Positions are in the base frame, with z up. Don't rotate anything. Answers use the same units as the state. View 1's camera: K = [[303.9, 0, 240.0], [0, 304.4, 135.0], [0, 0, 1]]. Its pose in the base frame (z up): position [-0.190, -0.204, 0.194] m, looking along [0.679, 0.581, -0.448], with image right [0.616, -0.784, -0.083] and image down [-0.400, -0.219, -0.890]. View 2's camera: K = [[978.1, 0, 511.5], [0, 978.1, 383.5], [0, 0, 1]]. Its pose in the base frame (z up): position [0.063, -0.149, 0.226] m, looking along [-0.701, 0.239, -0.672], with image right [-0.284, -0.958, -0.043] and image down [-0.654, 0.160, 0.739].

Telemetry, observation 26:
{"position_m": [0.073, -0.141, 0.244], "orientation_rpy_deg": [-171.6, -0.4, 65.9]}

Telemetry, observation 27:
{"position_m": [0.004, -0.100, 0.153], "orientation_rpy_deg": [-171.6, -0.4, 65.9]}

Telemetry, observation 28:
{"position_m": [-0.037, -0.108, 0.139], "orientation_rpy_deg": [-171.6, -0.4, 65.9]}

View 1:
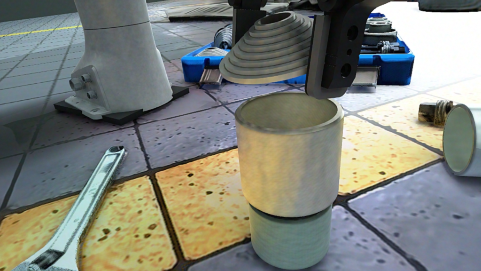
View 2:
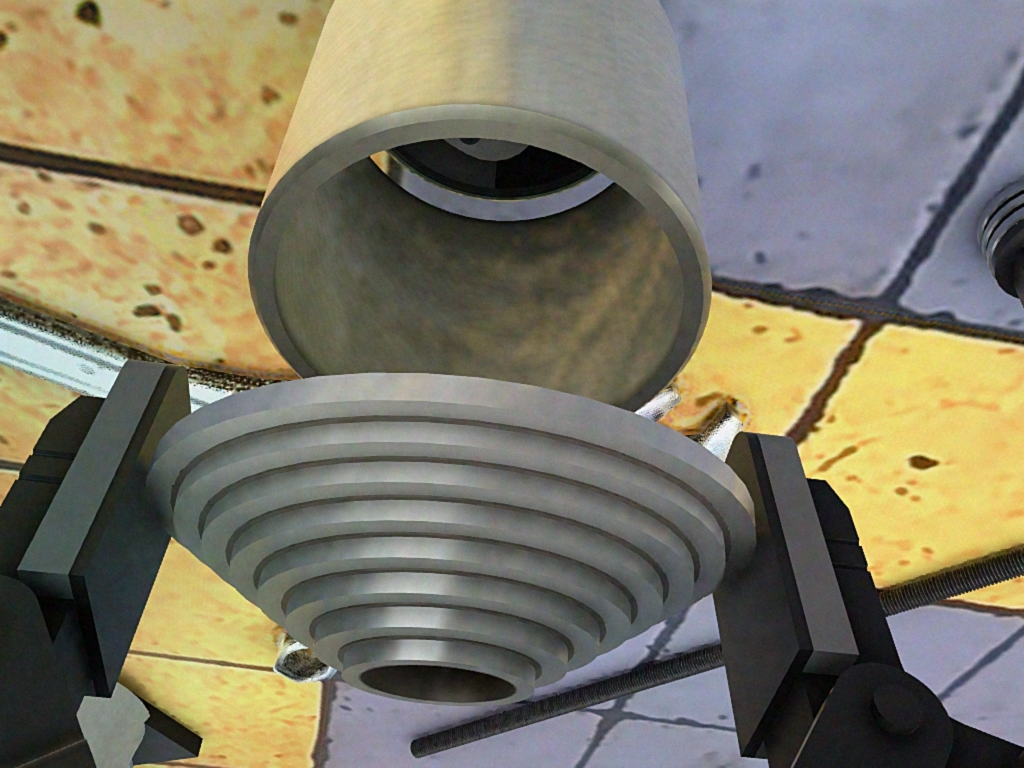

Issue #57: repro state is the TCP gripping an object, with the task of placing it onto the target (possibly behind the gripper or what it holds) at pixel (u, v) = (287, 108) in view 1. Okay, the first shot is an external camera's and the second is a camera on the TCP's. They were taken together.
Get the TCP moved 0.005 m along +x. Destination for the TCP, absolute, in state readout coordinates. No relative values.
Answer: [-0.032, -0.108, 0.139]
